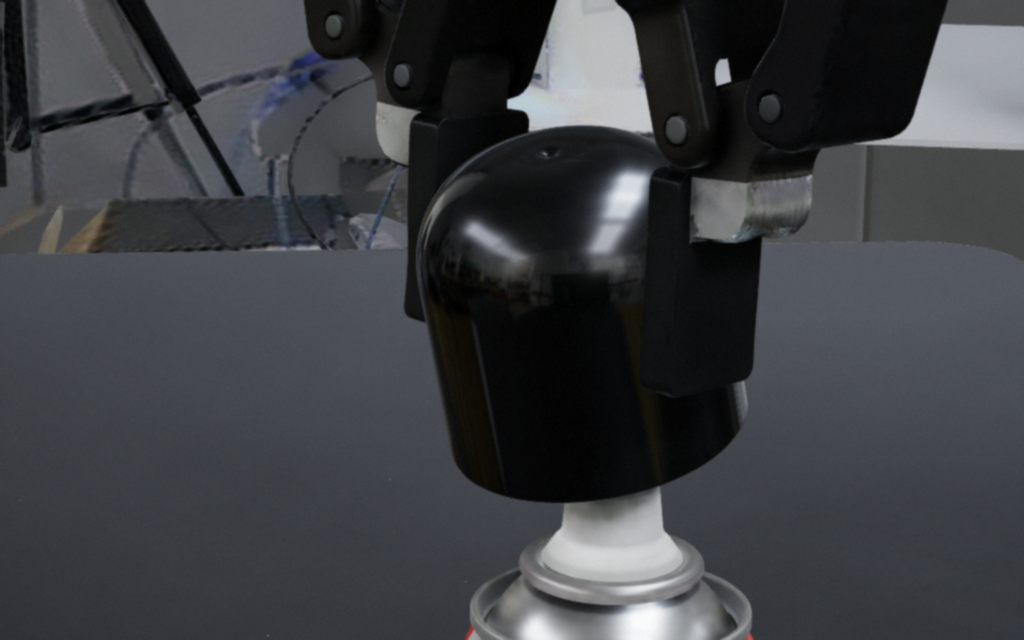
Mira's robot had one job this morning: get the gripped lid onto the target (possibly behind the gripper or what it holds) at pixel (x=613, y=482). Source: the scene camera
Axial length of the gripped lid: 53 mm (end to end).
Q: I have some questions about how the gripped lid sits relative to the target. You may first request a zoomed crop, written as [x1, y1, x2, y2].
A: [340, 80, 850, 590]
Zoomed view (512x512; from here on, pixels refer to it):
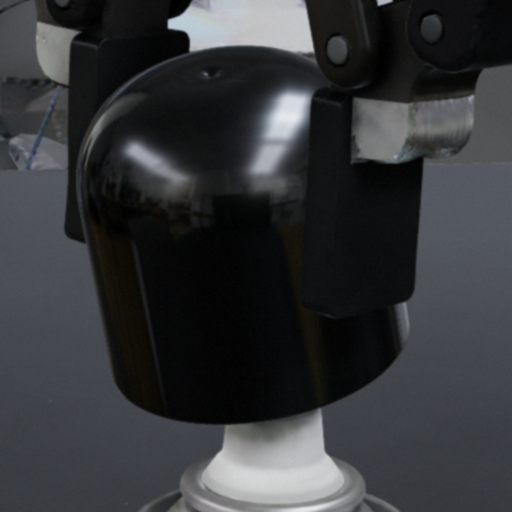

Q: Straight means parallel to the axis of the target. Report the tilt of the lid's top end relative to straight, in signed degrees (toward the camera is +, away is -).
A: +11°

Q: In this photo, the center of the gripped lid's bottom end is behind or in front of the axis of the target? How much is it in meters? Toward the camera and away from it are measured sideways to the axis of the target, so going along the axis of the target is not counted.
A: 0.0032 m behind

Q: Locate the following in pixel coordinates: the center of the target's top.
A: (274, 403)

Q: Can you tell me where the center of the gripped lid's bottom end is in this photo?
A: (259, 346)

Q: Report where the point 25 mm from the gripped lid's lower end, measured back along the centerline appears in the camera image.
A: (236, 219)

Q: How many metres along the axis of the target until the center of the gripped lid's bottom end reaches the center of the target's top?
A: 0.0095 m

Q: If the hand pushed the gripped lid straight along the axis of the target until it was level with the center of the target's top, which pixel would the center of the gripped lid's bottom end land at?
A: (258, 397)
